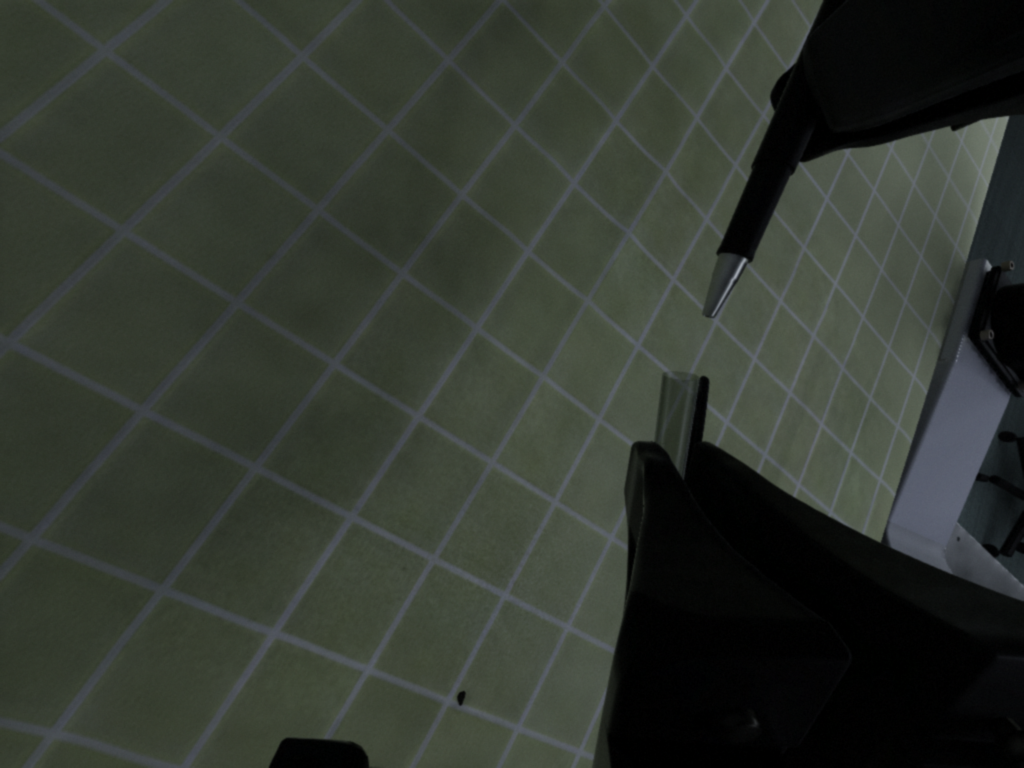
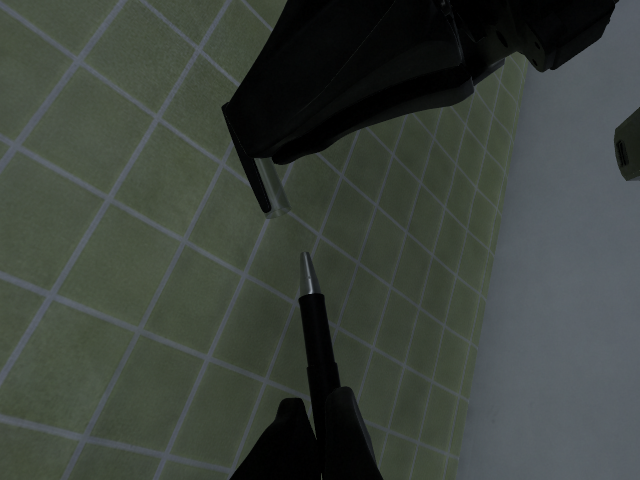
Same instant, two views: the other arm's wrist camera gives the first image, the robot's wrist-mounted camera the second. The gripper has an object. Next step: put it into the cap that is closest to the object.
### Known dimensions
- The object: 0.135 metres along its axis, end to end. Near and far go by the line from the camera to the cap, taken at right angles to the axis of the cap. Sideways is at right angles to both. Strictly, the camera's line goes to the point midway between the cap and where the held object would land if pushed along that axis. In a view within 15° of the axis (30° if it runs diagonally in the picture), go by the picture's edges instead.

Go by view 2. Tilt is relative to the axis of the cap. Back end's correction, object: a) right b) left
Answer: a

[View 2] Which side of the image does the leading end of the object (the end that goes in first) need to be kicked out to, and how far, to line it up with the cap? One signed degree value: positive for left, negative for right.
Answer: 12°

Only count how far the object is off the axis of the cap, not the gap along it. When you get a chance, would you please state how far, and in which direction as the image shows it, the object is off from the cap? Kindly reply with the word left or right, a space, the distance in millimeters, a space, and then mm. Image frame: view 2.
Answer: right 3 mm

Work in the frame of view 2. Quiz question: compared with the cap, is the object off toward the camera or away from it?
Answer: Toward it

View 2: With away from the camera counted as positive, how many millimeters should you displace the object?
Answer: 5 mm

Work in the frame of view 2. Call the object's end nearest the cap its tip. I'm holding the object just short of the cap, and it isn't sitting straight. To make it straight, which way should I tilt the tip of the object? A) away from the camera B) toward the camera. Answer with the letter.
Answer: B

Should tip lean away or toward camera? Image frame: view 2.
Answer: toward
